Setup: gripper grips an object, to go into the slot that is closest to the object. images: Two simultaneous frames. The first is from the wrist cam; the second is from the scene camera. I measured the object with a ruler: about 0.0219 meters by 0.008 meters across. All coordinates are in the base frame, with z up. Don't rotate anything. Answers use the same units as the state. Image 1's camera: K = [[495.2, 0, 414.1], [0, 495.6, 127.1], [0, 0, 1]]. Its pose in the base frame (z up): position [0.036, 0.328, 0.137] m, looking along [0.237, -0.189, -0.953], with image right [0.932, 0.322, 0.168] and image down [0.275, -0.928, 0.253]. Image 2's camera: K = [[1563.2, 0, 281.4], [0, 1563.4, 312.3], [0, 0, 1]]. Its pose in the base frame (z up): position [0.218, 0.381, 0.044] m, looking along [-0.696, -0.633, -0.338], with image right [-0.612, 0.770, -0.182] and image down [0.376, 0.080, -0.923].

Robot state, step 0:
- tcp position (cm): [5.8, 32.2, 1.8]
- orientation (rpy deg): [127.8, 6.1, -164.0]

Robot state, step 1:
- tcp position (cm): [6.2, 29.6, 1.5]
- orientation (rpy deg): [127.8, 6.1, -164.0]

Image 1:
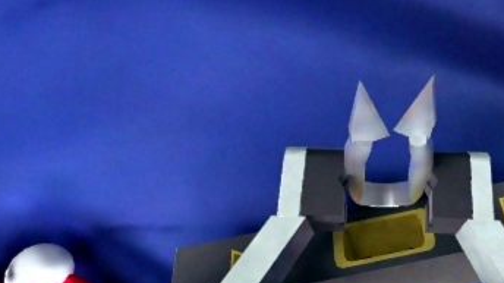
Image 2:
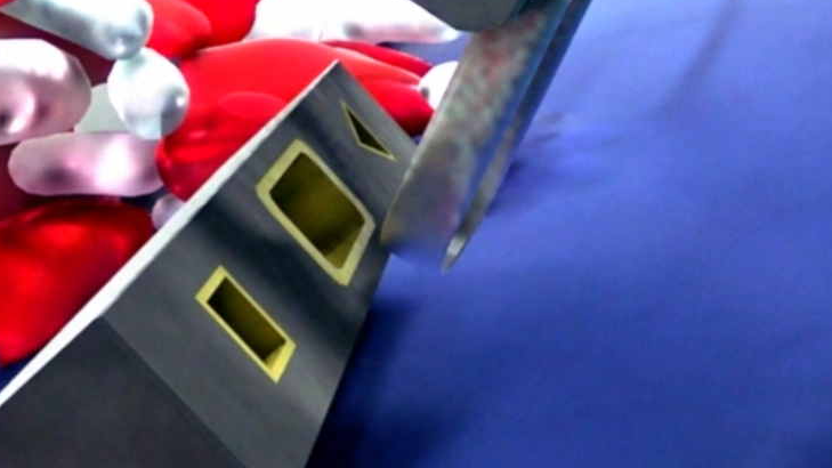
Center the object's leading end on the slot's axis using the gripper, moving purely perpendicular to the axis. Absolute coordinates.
[6.2, 28.8, 2.5]
